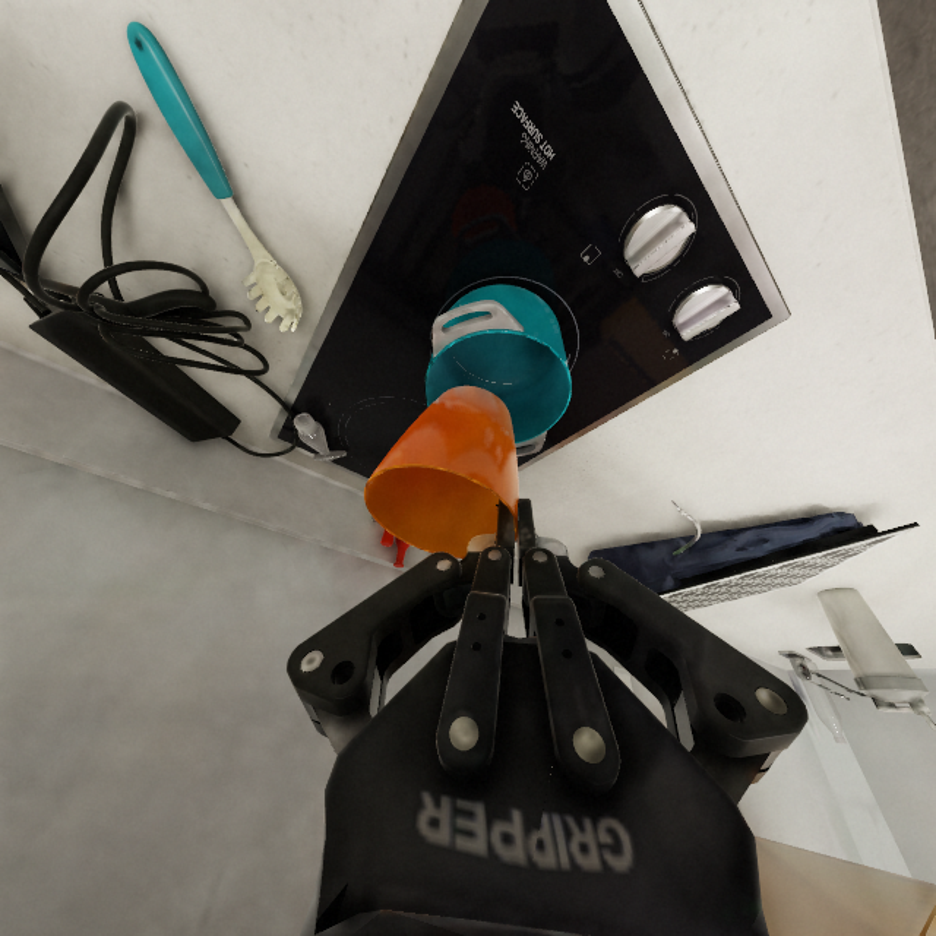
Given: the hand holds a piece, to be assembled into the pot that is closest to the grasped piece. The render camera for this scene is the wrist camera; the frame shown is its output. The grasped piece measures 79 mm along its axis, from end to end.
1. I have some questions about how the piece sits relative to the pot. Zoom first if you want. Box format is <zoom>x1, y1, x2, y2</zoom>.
<zoom>360, 70, 840, 550</zoom>
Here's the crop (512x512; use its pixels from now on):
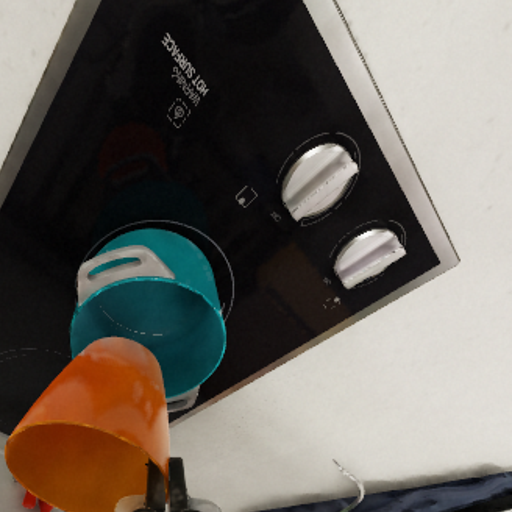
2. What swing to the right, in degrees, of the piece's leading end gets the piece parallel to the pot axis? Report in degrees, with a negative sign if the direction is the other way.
-8.1
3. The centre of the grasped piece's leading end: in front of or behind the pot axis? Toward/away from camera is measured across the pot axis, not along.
In front
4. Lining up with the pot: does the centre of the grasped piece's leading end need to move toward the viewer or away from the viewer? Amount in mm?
Away, 20.6 mm
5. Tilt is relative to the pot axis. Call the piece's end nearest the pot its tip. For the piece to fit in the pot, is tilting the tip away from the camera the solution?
No
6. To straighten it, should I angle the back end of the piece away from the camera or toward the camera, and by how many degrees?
Away from the camera, 4.9 degrees
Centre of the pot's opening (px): [145, 349]
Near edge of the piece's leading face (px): [122, 336]
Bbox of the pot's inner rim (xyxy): [70, 280, 223, 399]
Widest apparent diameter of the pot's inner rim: 153 px
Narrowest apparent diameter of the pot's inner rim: 119 px
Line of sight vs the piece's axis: 41.1°
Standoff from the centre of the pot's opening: 44.9 mm
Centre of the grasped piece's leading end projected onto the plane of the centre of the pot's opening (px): [125, 325]
